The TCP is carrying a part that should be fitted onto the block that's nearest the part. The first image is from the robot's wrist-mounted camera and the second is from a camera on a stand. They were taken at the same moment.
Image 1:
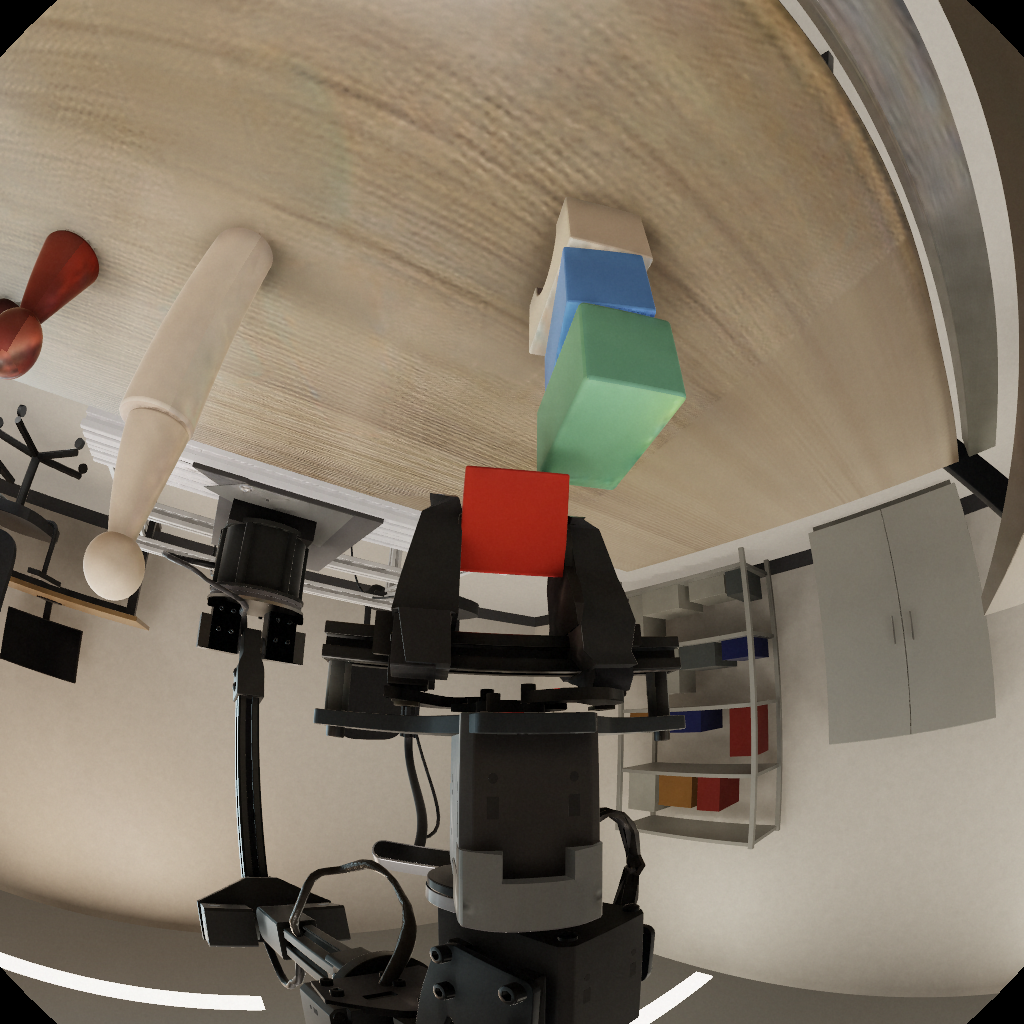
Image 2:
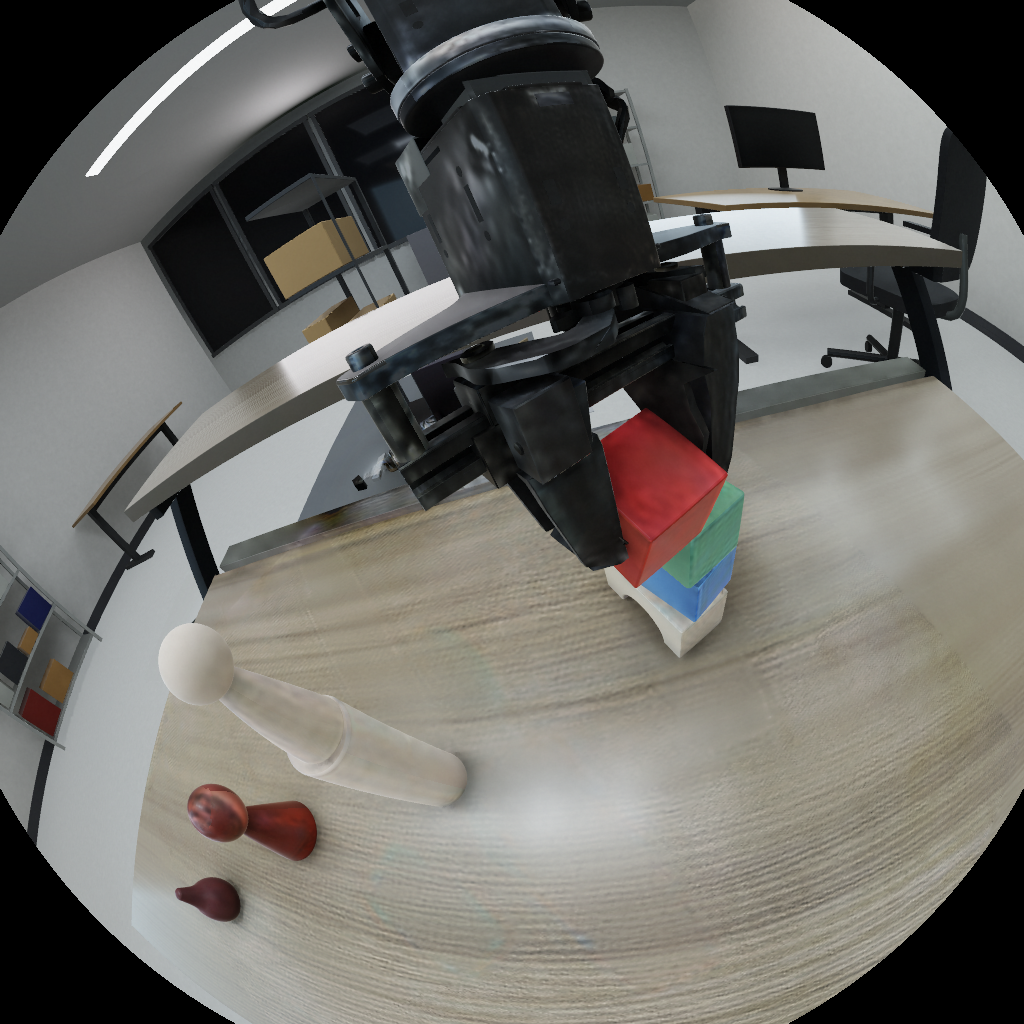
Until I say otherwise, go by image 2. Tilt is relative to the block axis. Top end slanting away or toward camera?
toward
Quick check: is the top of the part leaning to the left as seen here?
No.
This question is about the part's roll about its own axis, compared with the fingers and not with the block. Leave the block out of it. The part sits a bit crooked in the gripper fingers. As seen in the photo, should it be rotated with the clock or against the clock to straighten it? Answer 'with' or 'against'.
with
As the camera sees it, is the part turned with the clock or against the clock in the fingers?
against
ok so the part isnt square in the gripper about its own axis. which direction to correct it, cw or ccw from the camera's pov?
cw
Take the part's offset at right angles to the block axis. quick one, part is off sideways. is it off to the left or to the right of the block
to the left
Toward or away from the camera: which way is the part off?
Toward the camera
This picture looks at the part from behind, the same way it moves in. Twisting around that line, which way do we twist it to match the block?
Clockwise.
